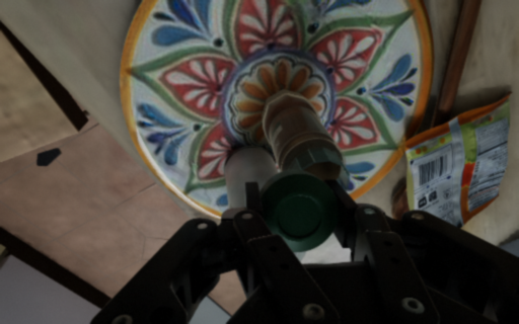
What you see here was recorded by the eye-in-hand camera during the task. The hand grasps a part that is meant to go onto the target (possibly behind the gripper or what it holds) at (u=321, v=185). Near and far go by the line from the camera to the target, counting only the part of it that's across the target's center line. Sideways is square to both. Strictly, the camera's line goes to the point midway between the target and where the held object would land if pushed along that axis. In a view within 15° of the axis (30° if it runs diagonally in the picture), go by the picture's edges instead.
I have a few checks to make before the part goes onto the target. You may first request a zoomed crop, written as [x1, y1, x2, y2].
[140, 80, 360, 300]
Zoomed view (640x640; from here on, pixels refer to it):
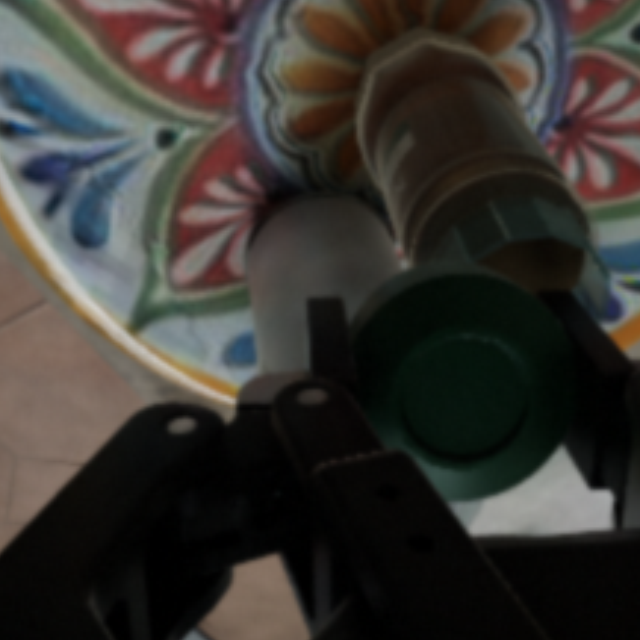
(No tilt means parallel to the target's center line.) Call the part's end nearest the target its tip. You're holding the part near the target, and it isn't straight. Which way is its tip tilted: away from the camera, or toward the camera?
away
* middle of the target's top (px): [527, 305]
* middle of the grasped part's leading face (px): [446, 364]
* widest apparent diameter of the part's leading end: 213 px
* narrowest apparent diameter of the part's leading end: 201 px
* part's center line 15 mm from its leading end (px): [461, 391]
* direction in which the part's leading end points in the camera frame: [-0.06, -0.17, 0.98]
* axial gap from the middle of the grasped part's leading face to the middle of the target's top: 10.4 mm
